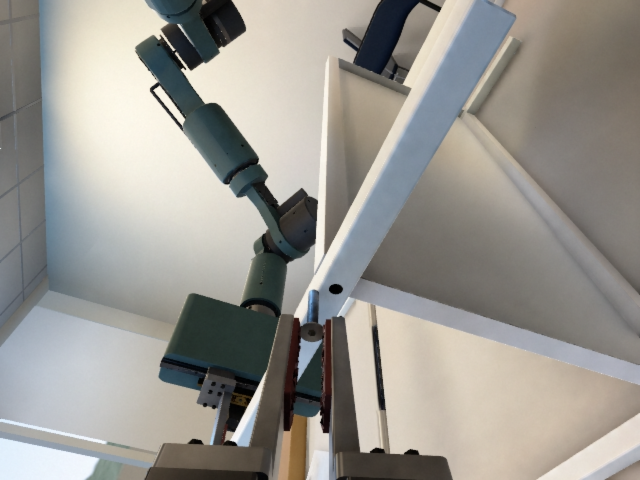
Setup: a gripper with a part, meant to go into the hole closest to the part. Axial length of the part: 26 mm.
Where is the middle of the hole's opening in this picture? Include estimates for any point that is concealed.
x=335, y=289
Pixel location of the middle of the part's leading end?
x=313, y=292
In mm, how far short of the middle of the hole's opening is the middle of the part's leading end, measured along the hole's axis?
1.1 mm
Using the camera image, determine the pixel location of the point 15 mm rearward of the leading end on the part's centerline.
x=312, y=314
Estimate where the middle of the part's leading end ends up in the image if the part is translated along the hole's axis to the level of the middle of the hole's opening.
x=313, y=291
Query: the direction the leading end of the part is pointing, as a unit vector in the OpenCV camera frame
[0.02, -0.51, 0.86]
